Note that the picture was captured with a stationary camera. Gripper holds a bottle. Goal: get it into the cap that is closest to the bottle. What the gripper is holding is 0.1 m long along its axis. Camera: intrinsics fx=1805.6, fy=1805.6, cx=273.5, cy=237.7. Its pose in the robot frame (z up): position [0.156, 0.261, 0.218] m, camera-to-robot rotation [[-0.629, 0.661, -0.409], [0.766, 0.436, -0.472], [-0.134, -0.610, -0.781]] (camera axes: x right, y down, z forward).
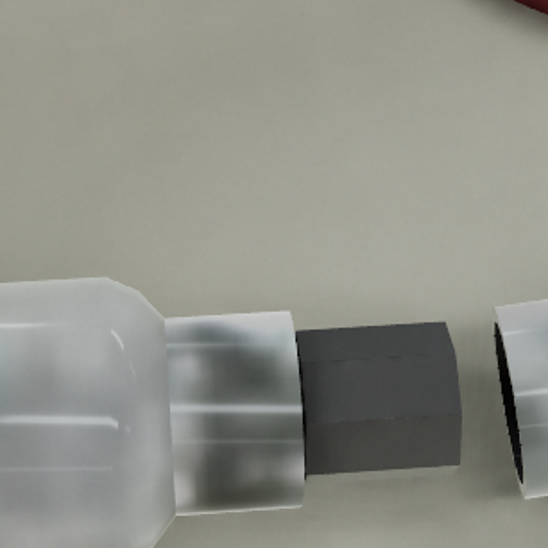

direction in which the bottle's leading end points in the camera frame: [1.00, -0.06, 0.07]
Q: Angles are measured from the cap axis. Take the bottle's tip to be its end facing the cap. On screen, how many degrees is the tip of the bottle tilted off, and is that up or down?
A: 5°, down
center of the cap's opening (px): (508, 402)
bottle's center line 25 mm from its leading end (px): (253, 410)
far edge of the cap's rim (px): (503, 403)
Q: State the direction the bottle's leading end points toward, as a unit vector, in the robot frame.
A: [-0.69, 0.71, -0.15]
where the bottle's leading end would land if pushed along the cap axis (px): (508, 389)
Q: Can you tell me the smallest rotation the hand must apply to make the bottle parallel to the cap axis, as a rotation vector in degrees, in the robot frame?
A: [6, 6, 0]
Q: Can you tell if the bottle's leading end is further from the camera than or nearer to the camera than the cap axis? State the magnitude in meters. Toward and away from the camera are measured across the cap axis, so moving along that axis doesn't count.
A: Hard to tell from this view: somewhere between 0.0140 m nearer and 0.0010 m further. A closer look or another angle would help.
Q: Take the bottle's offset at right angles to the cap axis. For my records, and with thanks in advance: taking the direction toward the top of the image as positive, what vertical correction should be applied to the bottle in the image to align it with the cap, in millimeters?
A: -1.7 mm
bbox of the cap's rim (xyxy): [494, 321, 523, 484]
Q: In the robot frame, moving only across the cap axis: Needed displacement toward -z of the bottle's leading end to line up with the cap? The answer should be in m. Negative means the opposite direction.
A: 0.0034
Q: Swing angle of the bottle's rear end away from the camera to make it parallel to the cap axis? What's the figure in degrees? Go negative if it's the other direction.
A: 7
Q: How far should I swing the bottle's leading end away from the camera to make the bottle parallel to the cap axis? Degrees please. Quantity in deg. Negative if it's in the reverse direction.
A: -7
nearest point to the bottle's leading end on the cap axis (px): (449, 411)
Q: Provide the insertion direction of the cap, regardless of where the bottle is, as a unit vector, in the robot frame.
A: [-0.70, 0.71, 0.00]
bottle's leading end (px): (448, 398)
